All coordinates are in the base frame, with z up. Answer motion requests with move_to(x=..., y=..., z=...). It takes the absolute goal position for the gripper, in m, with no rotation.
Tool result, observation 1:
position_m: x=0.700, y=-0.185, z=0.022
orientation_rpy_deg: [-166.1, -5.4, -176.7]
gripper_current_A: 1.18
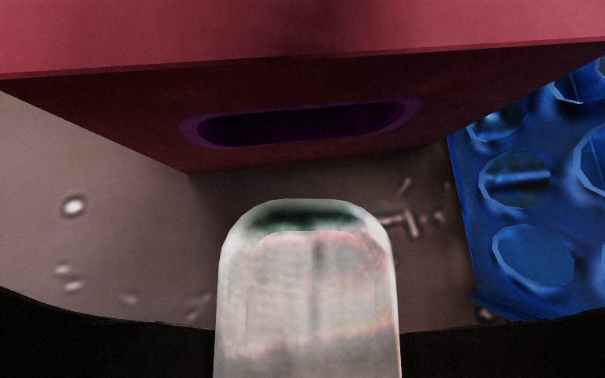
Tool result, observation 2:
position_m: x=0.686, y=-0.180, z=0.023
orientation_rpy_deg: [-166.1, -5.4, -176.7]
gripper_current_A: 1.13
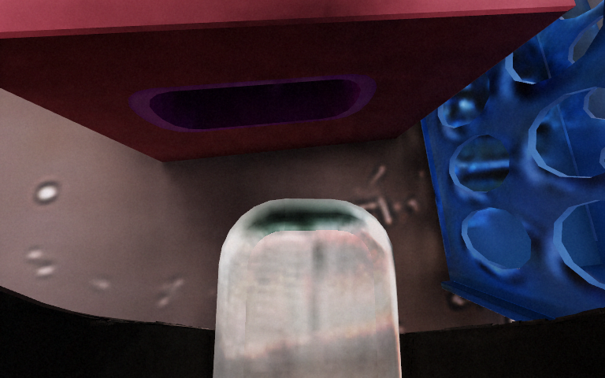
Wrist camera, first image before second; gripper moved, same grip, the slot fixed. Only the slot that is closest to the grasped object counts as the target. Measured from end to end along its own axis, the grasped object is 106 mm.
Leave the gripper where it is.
move_to(x=0.686, y=-0.180, z=0.023)

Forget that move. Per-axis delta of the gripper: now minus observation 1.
x=-0.014, y=0.005, z=0.001
